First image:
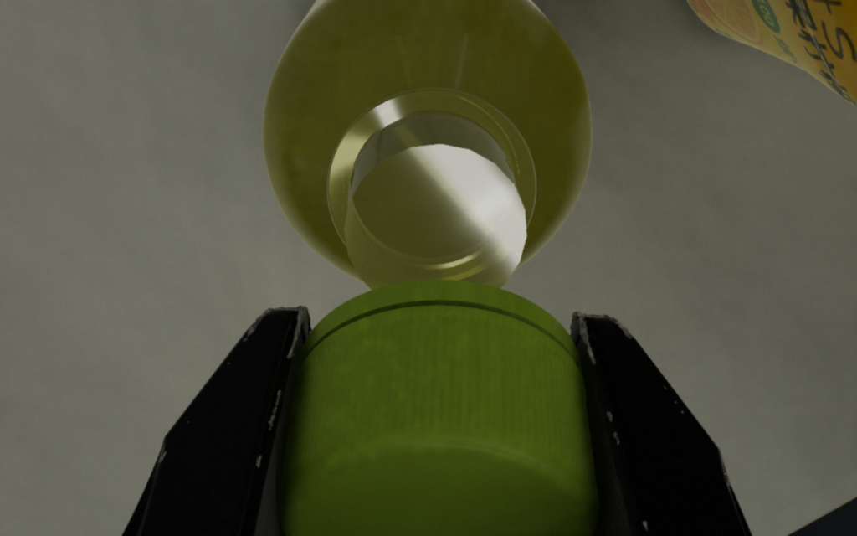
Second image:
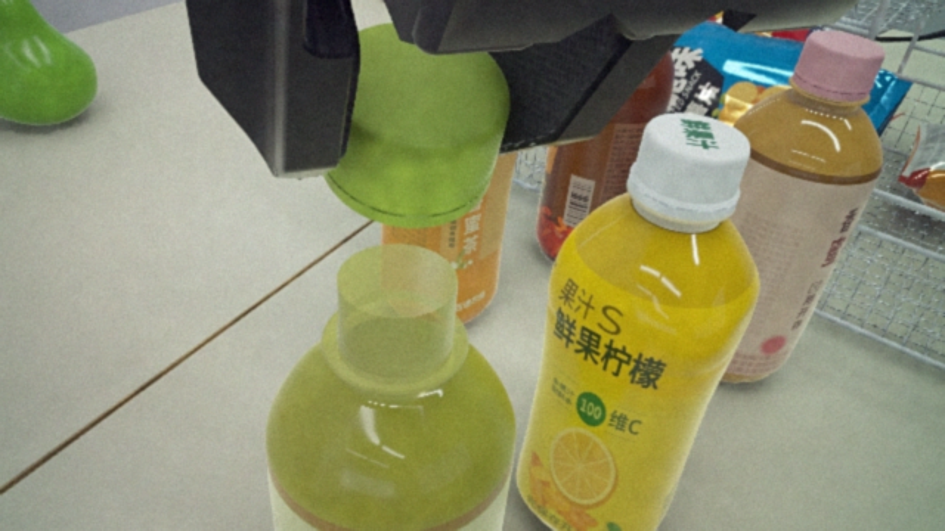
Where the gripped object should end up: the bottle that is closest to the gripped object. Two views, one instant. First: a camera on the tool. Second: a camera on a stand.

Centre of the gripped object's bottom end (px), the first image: (439, 377)
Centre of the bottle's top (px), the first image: (436, 233)
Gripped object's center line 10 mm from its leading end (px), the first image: (438, 458)
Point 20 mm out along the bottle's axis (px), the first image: (441, 299)
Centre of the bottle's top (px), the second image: (397, 278)
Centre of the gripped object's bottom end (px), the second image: (407, 160)
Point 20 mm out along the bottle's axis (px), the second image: (400, 192)
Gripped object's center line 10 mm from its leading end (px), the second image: (413, 119)
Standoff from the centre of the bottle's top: 29 mm
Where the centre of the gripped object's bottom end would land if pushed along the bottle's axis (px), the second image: (402, 292)
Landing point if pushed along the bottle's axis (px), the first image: (432, 264)

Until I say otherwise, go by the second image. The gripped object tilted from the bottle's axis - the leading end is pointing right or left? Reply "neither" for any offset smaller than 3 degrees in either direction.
Left

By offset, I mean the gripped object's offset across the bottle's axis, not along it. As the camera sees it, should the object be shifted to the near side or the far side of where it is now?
the far side

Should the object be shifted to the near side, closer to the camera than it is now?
No

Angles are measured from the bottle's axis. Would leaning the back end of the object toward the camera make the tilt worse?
Yes

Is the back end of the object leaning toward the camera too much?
Yes

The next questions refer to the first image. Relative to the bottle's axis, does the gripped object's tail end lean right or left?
Left

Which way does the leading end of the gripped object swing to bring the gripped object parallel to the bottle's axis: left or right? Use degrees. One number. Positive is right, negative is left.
-3

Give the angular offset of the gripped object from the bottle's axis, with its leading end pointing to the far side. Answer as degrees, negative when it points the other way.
-19
